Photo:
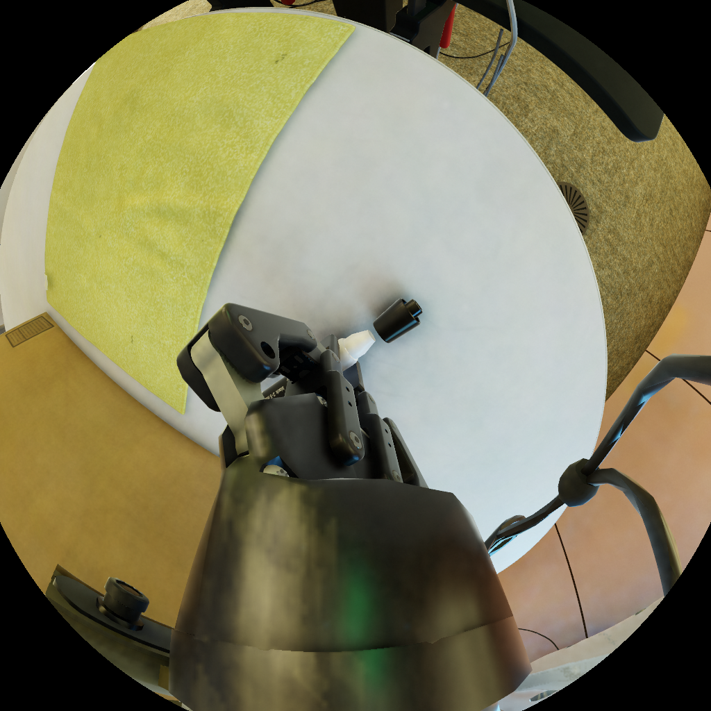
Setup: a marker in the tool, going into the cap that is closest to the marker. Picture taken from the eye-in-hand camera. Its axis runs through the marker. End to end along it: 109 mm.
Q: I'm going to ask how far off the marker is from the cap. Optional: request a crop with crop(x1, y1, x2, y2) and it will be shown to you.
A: crop(320, 290, 420, 390)
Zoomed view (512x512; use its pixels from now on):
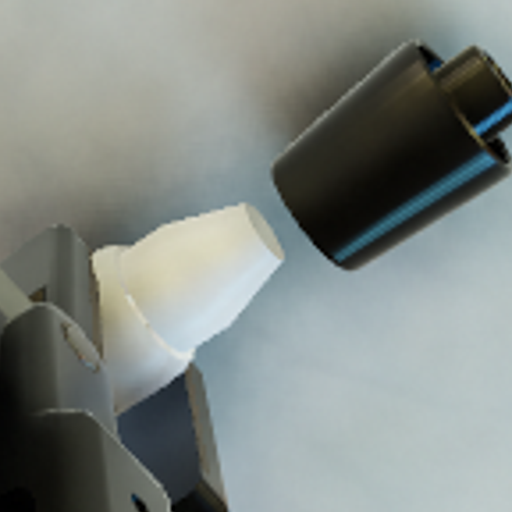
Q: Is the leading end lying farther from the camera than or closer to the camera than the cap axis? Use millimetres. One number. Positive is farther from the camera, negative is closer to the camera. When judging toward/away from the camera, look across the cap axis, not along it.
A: -1.9
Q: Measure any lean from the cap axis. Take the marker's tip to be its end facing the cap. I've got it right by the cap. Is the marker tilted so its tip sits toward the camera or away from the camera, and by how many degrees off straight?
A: Tip away from the camera, 4°
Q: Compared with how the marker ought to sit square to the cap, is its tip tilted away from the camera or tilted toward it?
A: Away from the camera
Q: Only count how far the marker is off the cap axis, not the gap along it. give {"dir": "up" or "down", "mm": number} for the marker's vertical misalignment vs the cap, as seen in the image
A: {"dir": "up", "mm": 2.1}
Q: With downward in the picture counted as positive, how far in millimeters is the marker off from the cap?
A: -2.1 mm
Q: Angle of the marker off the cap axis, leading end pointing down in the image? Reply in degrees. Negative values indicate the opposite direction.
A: 4
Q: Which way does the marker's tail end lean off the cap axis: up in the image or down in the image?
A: up
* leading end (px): [264, 231]
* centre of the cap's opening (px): [314, 216]
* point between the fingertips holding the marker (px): [66, 343]
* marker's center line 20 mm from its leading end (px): [130, 318]
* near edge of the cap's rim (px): [301, 226]
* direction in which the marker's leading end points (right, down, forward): [0.81, -0.51, -0.30]
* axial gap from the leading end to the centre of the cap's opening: 5.5 mm
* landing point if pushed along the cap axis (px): [300, 204]
